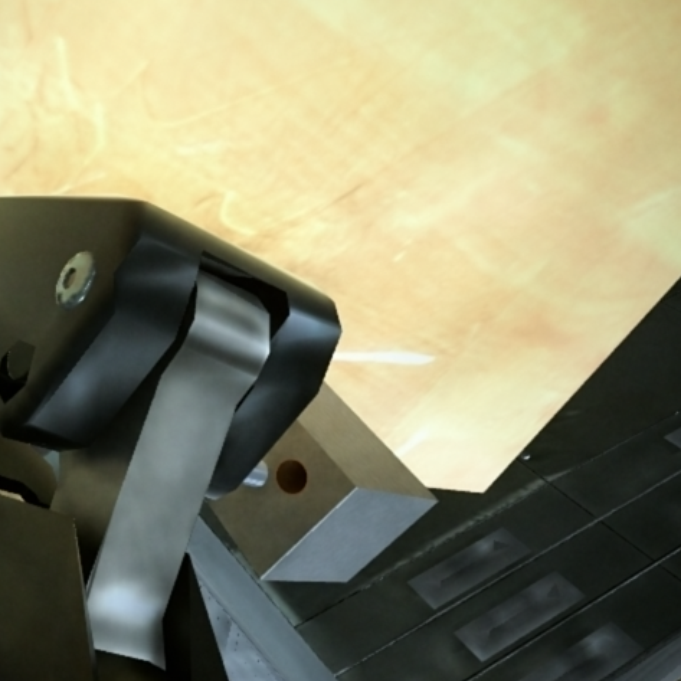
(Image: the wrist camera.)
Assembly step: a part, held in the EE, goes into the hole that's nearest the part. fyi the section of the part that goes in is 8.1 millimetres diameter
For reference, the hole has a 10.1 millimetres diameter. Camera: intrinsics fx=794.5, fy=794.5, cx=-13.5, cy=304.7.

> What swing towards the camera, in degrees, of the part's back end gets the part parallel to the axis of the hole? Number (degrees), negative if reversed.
6.1
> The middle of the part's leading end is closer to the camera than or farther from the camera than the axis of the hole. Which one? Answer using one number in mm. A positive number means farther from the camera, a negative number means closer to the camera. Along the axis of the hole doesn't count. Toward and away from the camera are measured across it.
-2.0
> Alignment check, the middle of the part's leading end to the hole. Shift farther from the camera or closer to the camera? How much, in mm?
farther, 2.0 mm
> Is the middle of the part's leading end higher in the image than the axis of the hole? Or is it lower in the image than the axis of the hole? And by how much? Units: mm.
lower, 0.6 mm
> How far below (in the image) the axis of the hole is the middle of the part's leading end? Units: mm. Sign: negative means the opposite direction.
0.6
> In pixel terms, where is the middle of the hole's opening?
(291, 476)
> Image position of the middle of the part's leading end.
(257, 473)
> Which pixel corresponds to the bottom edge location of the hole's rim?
(289, 493)
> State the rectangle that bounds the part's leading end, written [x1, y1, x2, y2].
[246, 459, 269, 487]
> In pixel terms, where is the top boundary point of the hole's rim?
(293, 459)
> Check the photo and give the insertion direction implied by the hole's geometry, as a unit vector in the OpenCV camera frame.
[0.78, 0.22, 0.59]
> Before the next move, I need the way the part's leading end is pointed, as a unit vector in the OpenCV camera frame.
[0.82, 0.28, 0.49]
